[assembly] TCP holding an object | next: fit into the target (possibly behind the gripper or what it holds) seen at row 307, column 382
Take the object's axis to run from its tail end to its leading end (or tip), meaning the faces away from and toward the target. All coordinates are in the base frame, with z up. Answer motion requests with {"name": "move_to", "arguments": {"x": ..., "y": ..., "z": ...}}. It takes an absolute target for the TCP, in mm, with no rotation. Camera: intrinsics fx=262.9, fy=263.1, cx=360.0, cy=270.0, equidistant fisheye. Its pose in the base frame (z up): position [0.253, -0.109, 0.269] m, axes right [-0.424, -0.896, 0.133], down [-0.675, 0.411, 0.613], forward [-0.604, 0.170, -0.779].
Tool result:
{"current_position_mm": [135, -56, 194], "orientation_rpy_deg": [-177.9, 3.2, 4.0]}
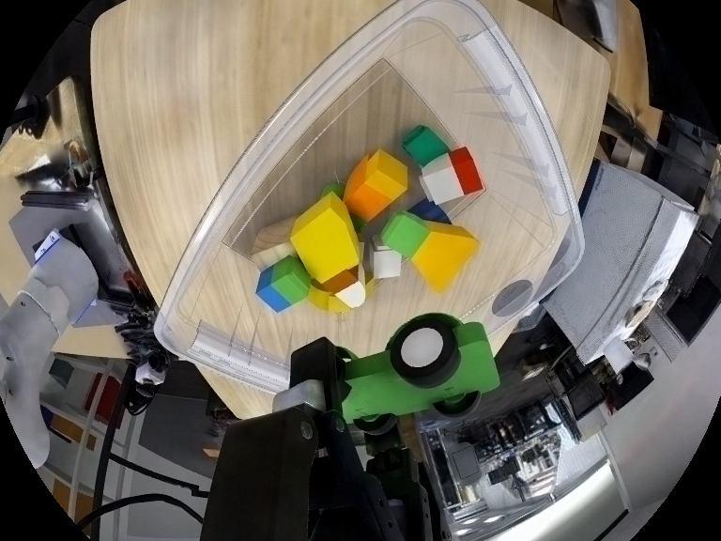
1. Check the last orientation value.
[-177.9, 3.2, 4.0]

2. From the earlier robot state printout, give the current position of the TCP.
[135, -56, 194]
